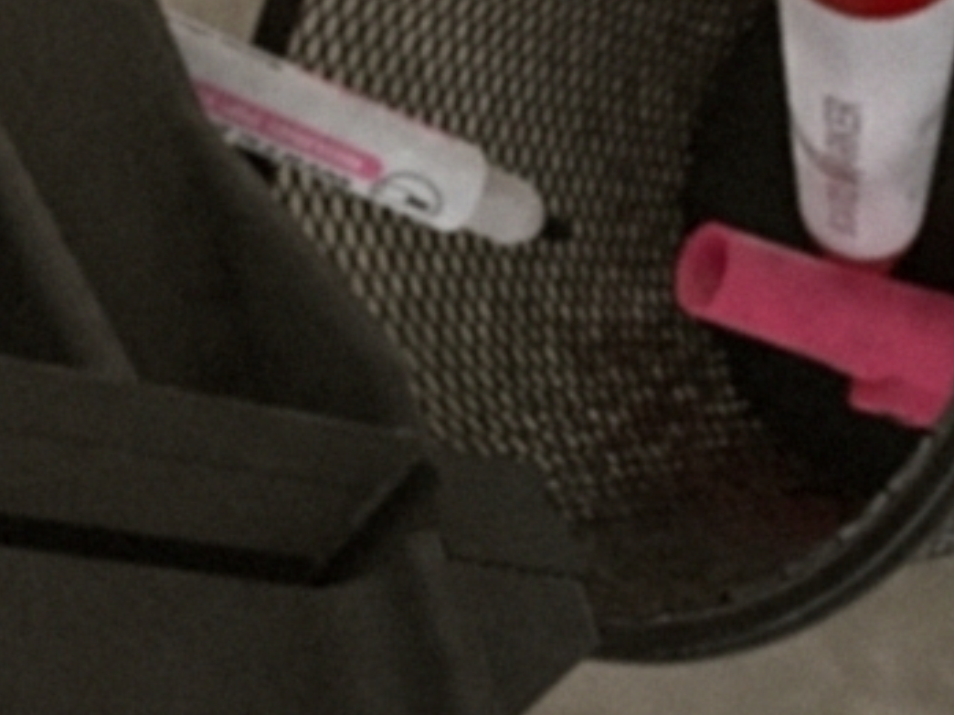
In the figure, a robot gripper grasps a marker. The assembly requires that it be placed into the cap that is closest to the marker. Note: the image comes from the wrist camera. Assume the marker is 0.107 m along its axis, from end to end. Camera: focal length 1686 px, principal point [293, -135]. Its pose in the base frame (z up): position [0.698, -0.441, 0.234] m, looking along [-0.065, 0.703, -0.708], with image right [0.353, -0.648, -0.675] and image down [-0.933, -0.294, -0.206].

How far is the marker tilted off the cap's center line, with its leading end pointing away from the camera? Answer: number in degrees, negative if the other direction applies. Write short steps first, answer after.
If it were straight, the marker would be seen about 62° from end-on
It's seen about 60° from end-on
Its rear end leans 62 - 60 = 2° closer to the camera, so its leading end points farther from the camera
=> 2
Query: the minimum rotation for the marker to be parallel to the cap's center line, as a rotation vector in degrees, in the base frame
[-1, -4, 2]
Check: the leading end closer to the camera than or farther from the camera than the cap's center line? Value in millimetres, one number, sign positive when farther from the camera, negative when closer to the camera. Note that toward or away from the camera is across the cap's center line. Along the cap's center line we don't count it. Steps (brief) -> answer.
Leading end at [572, 238], cap at [702, 268]
Gap along the axis ≈ 17.4 mm
Pushed straight in, it lands at [698, 282]
Its miss has a component of 0.5 px closer to the camera
Scale that way ≈ 4.8 px/mm
Offset = 0.5 / 4.8 = 0.1 mm
=> -0.1
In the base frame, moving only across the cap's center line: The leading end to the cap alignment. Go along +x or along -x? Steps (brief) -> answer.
Move down in the image ≈ -1.7 mm, along [-0.98, -0.17, 0.13]
Move farther from the camera ≈ 0.1 mm, along [-0.21, 0.85, -0.48]
x: -1.7 × -0.98 + 0.1 × -0.21 = 1.6 mm
=> +x
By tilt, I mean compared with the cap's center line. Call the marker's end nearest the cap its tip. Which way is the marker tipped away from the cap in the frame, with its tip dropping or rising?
dropping
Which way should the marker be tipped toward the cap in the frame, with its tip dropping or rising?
rising
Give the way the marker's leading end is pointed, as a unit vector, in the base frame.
[-0.11, -0.49, -0.87]
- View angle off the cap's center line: 57 degrees
